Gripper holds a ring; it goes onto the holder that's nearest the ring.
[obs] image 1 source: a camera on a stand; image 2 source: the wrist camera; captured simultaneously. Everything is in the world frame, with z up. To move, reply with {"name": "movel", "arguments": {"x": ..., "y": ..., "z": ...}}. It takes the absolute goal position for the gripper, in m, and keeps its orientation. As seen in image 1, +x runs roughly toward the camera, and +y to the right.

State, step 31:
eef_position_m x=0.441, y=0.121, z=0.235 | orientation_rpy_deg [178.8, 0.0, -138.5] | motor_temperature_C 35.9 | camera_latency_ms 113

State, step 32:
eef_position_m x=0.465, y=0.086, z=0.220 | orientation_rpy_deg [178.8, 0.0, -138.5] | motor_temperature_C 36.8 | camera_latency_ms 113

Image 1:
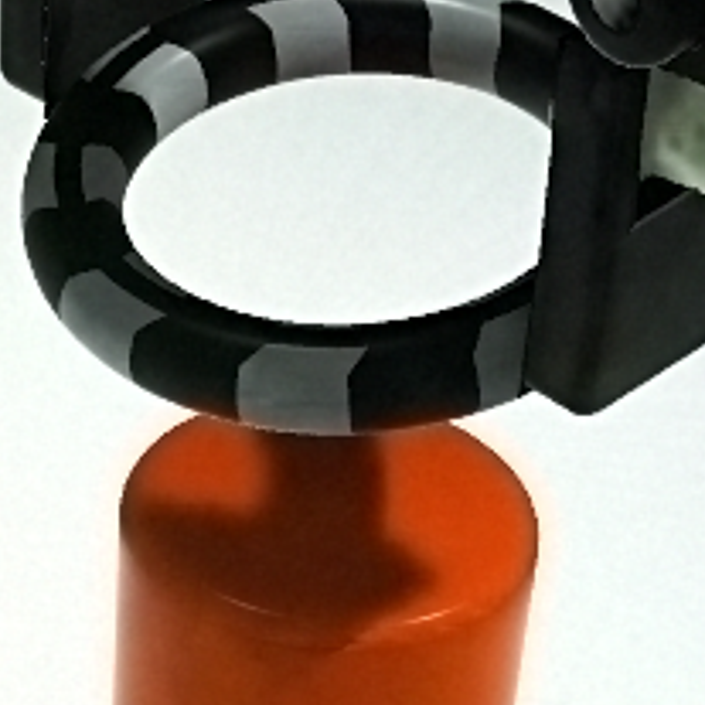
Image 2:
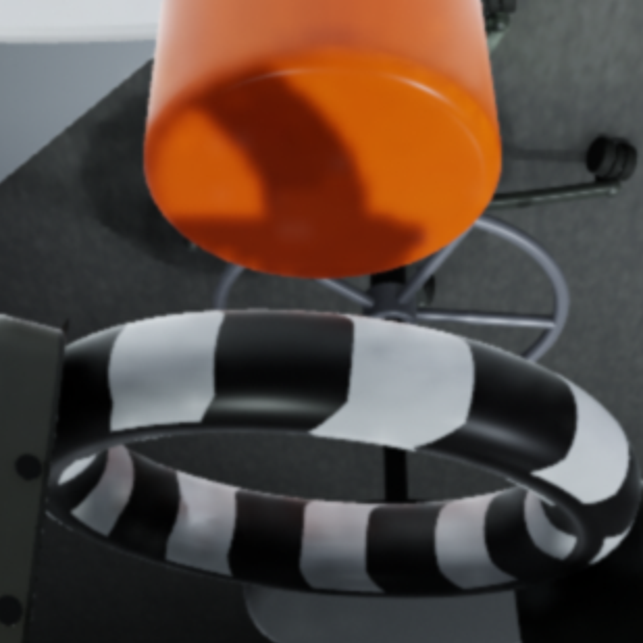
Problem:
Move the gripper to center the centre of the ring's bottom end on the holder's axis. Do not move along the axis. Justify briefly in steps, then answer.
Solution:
Now at x=0.465, y=0.086, z=0.220
Move by x=0.001, y=0.000, z=0.000
x: 0.465 + 0.001 = 0.466
y: 0.086 + 0.000 = 0.086
z: 0.220 + 0.000 = 0.220
Final answer: {"name": "movel", "arguments": {"x": 0.466, "y": 0.086, "z": 0.220}}

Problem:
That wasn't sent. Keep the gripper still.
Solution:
{"name": "movel", "arguments": {"x": 0.465, "y": 0.086, "z": 0.220}}
